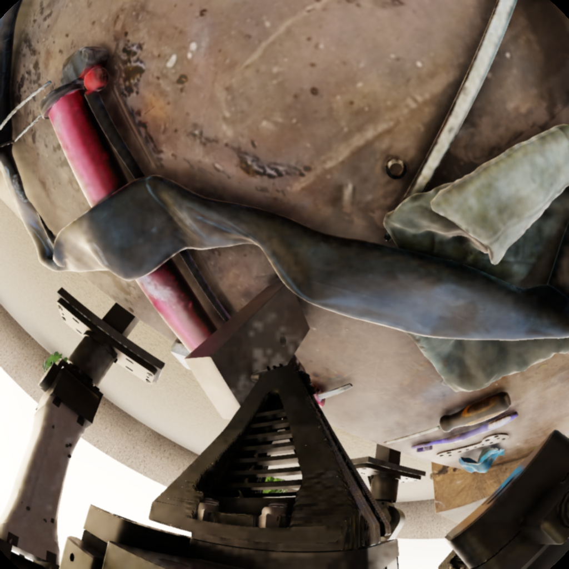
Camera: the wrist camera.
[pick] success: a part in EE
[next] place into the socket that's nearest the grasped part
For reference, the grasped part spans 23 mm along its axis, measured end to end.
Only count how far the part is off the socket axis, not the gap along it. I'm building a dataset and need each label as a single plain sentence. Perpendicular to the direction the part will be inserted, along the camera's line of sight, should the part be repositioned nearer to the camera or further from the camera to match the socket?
It should be repositioned further from the camera.

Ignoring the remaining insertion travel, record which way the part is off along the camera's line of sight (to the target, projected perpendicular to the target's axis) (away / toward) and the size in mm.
Toward, 3.5 mm

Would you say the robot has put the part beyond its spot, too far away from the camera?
No
